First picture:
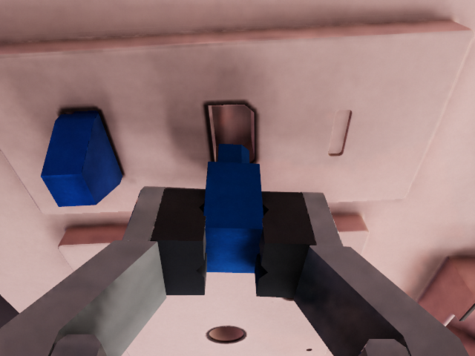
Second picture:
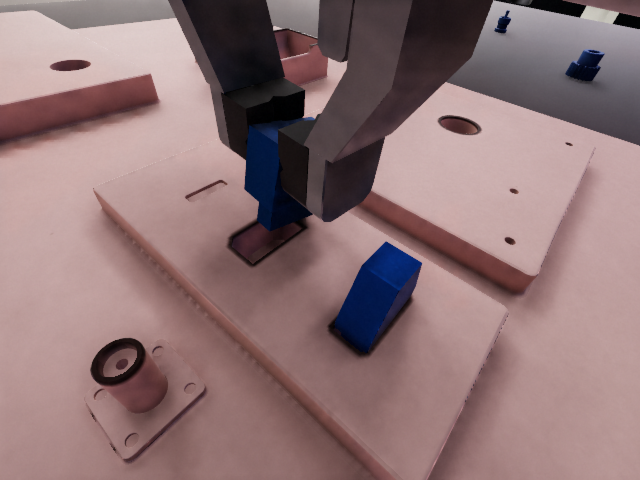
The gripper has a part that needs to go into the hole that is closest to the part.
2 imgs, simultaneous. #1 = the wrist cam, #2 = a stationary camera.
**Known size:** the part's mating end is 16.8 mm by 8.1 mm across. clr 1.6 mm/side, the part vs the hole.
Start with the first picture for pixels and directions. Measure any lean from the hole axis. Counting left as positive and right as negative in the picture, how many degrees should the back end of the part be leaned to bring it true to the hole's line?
-2.0°

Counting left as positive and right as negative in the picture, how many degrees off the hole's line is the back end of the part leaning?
2.0°

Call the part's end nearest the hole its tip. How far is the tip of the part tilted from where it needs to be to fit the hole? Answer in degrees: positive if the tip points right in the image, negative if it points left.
+2.0°

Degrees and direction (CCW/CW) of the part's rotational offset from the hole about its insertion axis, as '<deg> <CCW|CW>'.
5.0 CW

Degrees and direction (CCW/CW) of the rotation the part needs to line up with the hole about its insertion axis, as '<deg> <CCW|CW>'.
5.0 CCW

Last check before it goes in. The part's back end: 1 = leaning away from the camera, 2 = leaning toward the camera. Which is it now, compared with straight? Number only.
1

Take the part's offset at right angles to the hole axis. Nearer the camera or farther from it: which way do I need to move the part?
Nearer the camera.

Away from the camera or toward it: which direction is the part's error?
Away from the camera.
